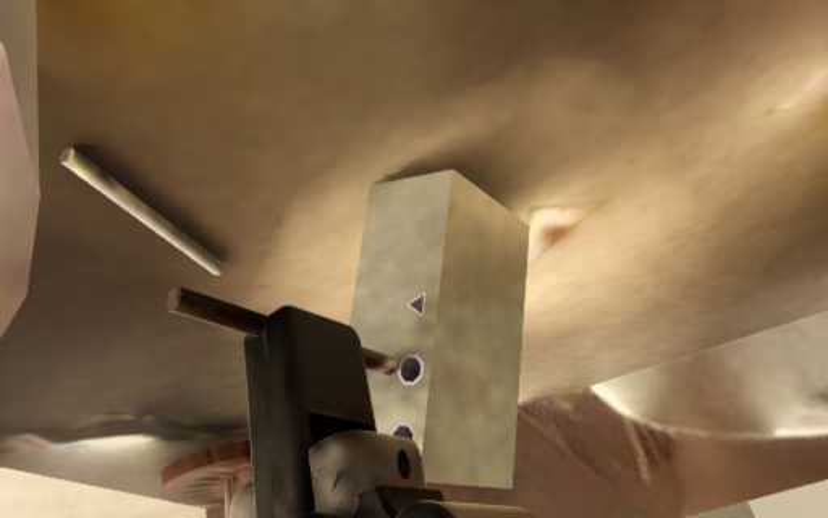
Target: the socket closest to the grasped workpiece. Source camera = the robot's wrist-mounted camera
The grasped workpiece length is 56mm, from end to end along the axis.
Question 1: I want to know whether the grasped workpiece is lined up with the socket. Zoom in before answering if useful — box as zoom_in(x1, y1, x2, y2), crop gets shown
zoom_in(320, 280, 490, 450)
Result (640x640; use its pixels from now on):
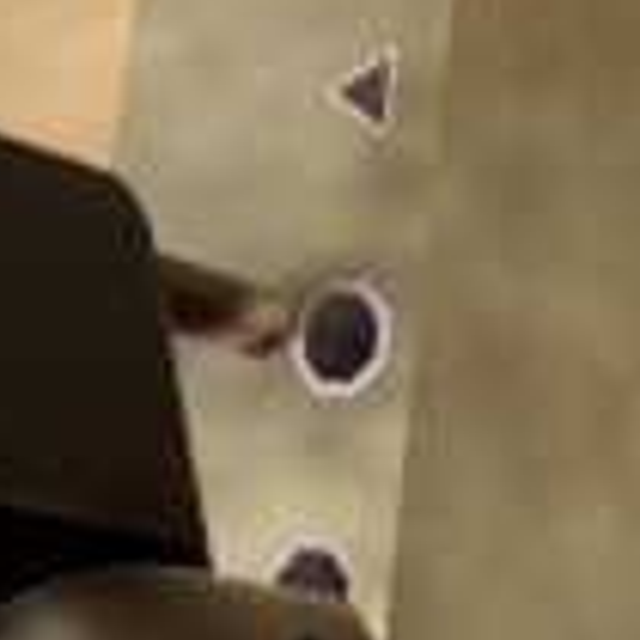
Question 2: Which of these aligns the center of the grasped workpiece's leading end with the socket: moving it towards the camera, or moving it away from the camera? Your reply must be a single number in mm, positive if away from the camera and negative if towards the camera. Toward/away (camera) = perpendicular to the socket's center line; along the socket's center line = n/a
-4.9
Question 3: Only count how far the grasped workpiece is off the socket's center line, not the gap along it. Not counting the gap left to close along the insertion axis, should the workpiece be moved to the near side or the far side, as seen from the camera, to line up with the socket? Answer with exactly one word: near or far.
near
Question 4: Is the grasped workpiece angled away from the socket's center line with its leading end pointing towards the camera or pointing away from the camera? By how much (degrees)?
Towards, 2 deg
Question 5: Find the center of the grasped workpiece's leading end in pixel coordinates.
(262, 323)
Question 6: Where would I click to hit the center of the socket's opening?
(340, 337)
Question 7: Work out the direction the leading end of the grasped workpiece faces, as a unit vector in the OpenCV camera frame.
[0.61, 0.32, 0.72]
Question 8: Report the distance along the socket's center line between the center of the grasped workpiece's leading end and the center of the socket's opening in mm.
1.5 mm
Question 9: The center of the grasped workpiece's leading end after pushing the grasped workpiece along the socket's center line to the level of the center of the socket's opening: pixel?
(277, 328)
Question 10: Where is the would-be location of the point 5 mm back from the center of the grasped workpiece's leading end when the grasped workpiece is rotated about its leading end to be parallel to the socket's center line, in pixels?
(209, 308)
